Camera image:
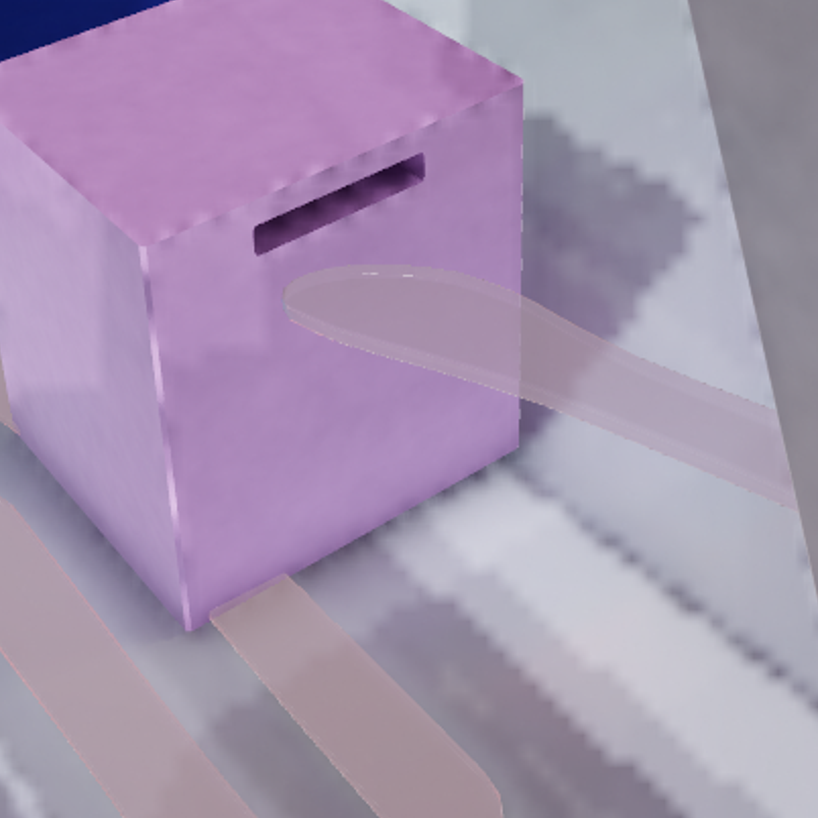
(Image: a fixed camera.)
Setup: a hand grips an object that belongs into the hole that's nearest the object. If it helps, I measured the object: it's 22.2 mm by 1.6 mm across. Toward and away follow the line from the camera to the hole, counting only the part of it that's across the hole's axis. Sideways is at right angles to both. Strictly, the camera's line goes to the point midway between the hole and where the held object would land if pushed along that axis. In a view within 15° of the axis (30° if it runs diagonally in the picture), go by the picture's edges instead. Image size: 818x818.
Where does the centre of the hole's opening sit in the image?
(341, 203)
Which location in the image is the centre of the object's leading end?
(324, 274)
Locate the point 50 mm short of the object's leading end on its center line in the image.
(616, 390)
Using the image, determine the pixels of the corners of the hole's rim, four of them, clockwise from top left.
(252, 227), (424, 151), (424, 180), (254, 257)
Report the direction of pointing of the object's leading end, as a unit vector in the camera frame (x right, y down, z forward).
[-0.48, -0.10, 0.87]
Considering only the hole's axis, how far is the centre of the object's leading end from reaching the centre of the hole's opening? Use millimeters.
6.4 mm
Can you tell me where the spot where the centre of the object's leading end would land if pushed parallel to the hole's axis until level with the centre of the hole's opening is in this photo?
(292, 249)
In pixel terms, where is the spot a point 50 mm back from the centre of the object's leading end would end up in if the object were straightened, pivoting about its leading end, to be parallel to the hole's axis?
(647, 529)
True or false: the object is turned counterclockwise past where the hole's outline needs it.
False
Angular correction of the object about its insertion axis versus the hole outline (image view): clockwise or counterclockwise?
counterclockwise
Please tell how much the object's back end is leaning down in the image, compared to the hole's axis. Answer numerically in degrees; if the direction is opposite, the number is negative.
-9
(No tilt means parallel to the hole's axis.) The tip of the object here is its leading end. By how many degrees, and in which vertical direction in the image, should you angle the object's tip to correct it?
9° up
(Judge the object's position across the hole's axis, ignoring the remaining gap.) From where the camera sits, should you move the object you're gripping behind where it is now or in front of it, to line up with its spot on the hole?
Behind
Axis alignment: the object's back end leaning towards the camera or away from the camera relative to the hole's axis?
Towards
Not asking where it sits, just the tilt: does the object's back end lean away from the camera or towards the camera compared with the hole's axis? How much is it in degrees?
Towards, 16°
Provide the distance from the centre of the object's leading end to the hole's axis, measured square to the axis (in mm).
8.0 mm
